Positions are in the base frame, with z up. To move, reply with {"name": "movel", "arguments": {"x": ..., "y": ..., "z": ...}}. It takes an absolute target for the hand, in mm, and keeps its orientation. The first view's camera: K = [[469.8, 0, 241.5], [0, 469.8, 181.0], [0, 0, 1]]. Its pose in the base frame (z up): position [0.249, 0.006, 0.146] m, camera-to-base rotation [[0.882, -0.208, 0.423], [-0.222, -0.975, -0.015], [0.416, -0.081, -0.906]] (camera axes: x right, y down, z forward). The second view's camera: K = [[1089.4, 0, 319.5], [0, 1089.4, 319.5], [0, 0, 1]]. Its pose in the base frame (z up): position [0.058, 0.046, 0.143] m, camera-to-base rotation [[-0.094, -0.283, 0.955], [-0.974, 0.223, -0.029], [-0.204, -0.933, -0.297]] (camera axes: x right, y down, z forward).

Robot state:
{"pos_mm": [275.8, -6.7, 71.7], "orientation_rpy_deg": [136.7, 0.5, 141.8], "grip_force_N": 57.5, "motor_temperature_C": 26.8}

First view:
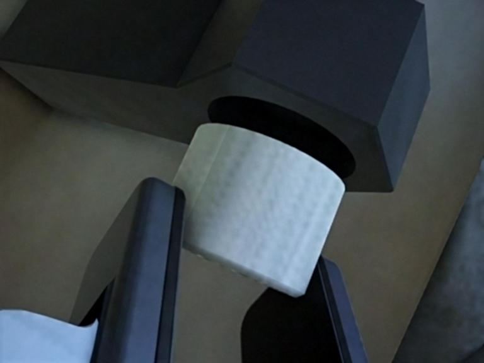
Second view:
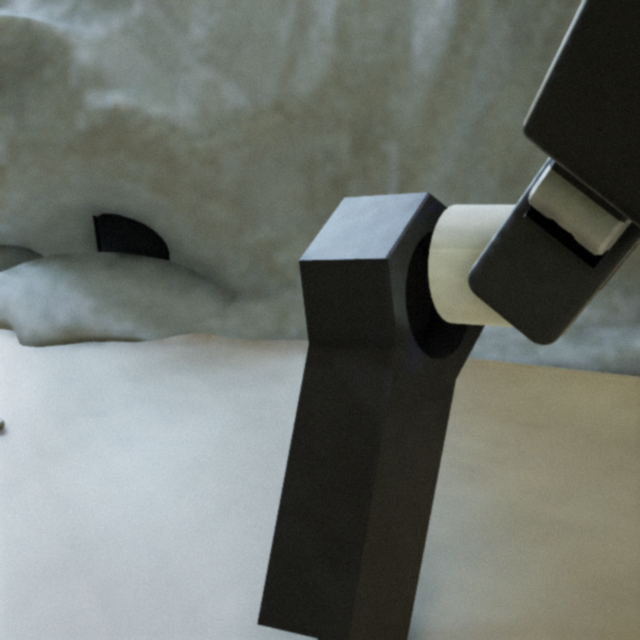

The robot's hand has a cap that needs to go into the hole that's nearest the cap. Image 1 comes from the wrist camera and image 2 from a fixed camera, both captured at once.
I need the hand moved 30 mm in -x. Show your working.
Now at [275.8, -6.7, 71.7]
Move by [-30.0, 0.0, 0.0]
x: 275.8 - 30.0 = 245.8
y: -6.7 + 0.0 = -6.7
z: 71.7 + 0.0 = 71.7
Answer: {"name": "movel", "arguments": {"x": 245.8, "y": -6.7, "z": 71.7}}

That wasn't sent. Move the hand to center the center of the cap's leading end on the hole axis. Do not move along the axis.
{"name": "movel", "arguments": {"x": 278.6, "y": -9.0, "z": 63.3}}
